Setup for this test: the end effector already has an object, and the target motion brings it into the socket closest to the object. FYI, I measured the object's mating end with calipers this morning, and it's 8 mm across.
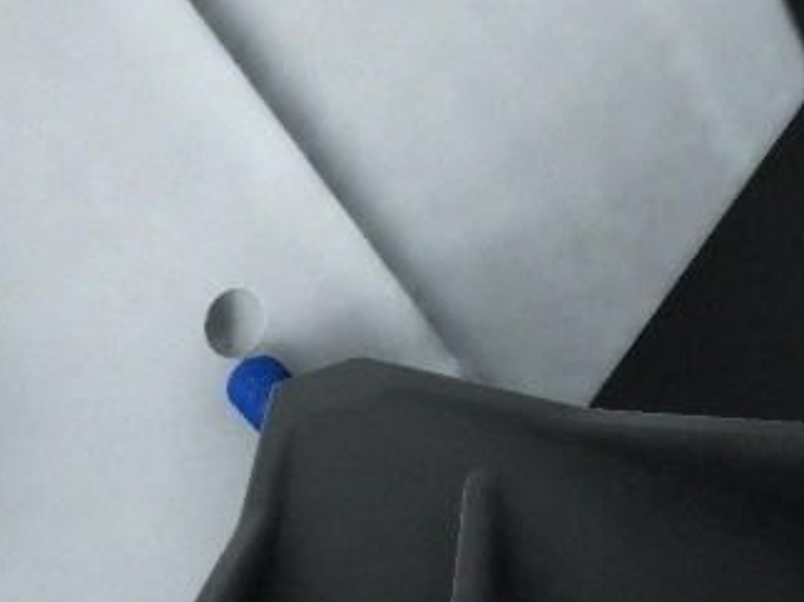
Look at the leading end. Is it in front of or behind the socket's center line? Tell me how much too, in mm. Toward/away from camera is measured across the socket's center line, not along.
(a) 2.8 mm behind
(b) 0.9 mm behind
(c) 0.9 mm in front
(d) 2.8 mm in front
a
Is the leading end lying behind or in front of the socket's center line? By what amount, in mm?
behind, 2.8 mm
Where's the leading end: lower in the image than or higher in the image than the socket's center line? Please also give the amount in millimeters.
lower, 6.4 mm
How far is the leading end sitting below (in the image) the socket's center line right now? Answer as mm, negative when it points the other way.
6.4
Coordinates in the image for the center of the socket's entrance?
[235, 323]
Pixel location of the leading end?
[254, 382]
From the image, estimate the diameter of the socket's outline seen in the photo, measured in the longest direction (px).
69 px
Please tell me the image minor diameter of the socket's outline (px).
57 px
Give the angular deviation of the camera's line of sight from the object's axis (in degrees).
36.3°
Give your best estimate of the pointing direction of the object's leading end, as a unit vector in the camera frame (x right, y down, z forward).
[-0.46, -0.36, 0.81]
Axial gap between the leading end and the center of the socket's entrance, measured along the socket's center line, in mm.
4.5 mm
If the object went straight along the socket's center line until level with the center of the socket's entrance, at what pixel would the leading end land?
[236, 374]
